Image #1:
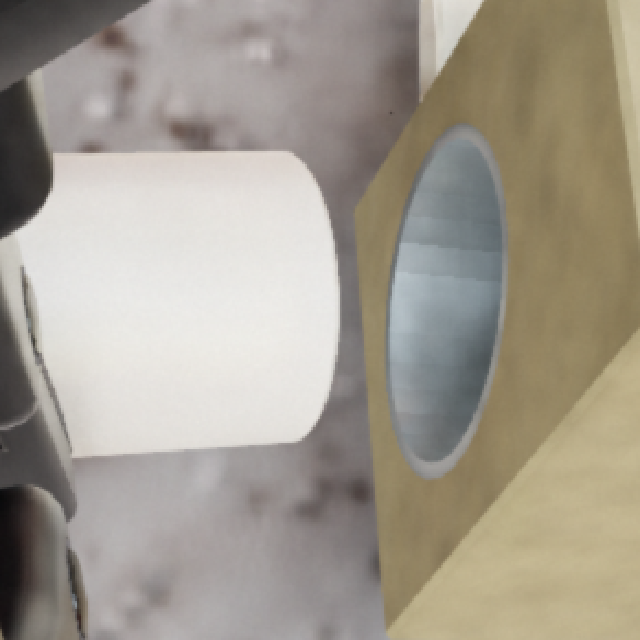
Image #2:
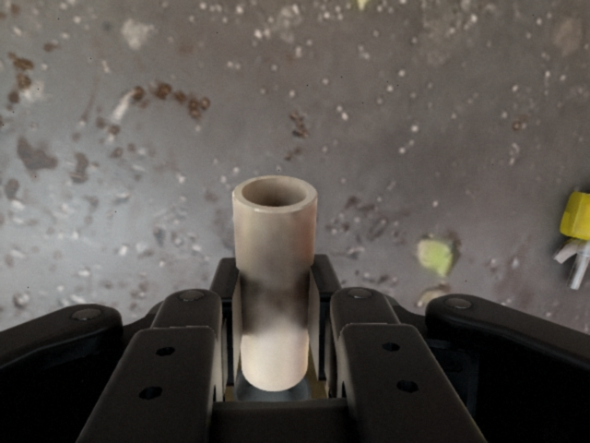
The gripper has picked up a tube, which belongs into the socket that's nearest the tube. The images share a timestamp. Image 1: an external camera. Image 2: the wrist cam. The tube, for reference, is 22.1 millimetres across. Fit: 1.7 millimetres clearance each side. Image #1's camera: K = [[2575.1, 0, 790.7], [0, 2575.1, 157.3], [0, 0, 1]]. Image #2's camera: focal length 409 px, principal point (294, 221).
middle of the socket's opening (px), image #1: (443, 299)
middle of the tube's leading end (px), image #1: (292, 296)
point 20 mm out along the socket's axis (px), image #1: (191, 276)
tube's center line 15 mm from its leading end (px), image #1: (95, 304)
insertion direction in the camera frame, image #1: [0.89, 0.11, 0.45]
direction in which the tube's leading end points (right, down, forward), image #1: [0.87, -0.01, 0.49]
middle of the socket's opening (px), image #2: (272, 388)
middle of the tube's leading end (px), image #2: (274, 364)
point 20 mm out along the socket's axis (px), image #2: (280, 348)
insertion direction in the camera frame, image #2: [-0.16, 0.86, 0.49]
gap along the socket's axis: 12 mm
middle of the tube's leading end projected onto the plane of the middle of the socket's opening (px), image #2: (269, 388)
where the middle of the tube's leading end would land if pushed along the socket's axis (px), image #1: (444, 309)
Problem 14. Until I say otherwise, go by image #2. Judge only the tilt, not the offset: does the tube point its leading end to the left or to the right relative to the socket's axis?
right
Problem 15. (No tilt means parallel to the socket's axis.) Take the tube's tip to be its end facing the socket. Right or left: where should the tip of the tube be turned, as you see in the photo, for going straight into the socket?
left
